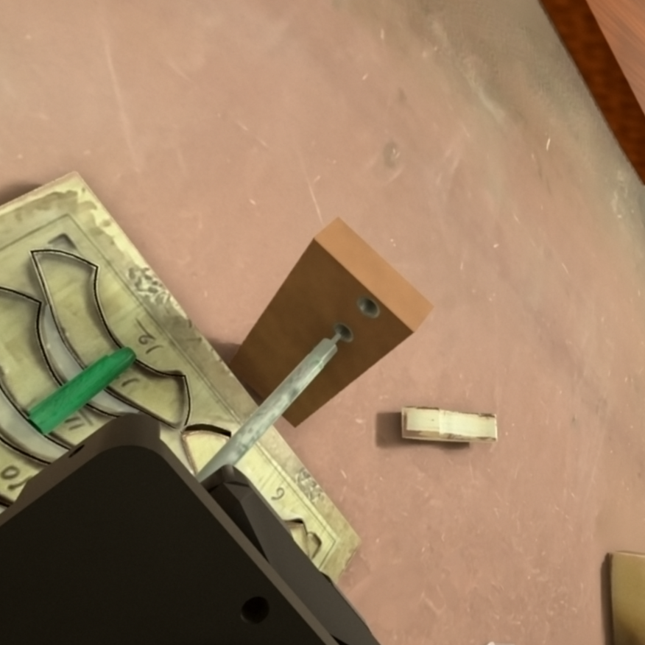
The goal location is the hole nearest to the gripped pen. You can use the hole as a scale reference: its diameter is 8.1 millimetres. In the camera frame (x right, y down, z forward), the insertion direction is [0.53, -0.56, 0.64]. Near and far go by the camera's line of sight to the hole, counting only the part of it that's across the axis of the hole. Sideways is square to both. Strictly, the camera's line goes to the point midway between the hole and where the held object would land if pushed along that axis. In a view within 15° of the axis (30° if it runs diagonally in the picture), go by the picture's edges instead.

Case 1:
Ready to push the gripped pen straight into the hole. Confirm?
Yes. It's lined up and straight, so slide it straight in.
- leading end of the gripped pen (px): [339, 334]
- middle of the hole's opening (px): [342, 332]
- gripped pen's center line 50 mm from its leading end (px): [259, 422]
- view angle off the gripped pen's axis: 55.9°
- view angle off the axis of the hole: 53.6°
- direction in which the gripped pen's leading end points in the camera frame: [0.55, -0.57, 0.61]
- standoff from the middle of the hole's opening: 2 mm
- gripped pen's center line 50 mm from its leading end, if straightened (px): [260, 421]
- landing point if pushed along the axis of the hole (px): [341, 332]
